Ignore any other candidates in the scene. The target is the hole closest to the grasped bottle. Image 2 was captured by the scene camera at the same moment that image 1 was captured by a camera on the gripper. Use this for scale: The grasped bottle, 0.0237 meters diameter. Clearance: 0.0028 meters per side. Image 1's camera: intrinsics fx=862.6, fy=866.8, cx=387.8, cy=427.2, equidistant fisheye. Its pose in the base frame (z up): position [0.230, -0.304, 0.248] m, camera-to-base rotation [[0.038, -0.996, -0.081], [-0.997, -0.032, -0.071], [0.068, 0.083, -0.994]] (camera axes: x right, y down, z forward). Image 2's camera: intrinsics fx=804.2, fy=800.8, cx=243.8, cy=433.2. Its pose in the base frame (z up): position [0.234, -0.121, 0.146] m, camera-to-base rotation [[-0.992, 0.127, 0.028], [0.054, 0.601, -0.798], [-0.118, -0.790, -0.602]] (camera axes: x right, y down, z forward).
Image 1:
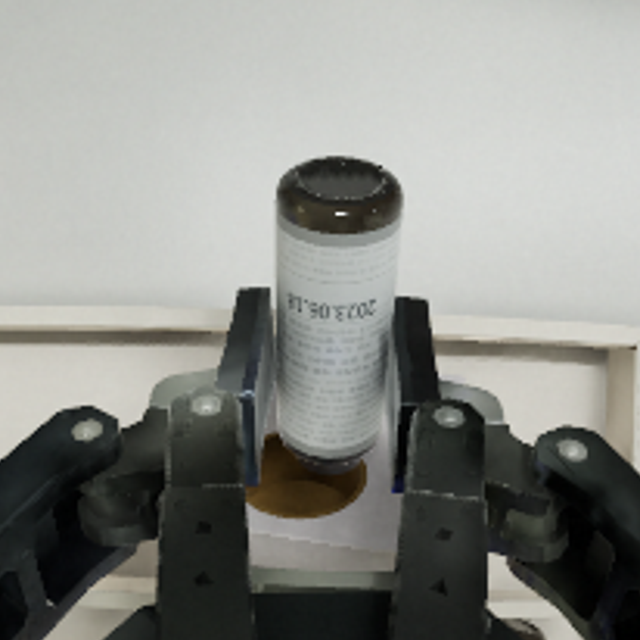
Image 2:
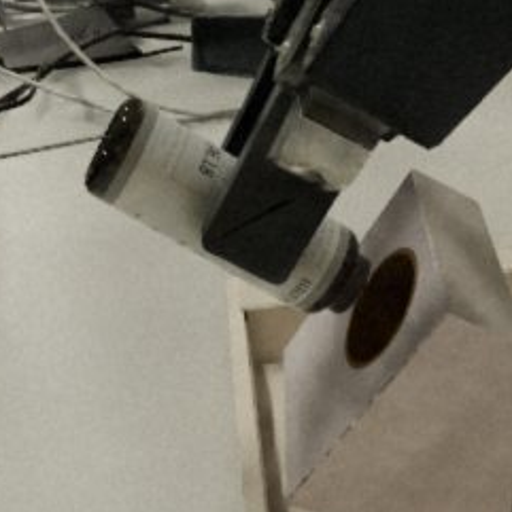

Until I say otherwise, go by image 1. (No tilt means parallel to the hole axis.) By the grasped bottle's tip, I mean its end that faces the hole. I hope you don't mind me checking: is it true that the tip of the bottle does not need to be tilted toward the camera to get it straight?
No

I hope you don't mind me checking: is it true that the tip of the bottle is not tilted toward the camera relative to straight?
Yes

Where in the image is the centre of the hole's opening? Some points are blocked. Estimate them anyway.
(299, 471)

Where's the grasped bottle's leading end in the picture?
(329, 449)

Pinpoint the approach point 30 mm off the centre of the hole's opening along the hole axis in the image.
(300, 365)

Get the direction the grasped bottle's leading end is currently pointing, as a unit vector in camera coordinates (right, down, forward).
[-0.07, 0.72, 0.69]

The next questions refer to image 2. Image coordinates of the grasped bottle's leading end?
(350, 285)

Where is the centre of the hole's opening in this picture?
(379, 308)

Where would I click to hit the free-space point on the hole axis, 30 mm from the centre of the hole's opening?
(272, 261)

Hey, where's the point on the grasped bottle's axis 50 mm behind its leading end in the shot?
(178, 184)

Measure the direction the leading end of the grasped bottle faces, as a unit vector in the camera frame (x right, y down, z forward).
[0.84, 0.40, 0.36]

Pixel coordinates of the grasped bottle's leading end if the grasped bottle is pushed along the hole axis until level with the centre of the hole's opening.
(373, 296)

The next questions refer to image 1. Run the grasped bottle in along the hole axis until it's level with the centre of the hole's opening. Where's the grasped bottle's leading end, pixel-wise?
(328, 472)

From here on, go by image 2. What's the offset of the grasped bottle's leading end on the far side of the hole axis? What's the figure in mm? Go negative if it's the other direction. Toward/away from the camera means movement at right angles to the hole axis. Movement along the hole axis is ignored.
6

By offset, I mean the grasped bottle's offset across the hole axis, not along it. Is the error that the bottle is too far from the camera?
Yes

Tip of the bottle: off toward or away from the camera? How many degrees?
Away, 2°

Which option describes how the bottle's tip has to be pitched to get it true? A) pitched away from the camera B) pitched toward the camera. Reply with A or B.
B
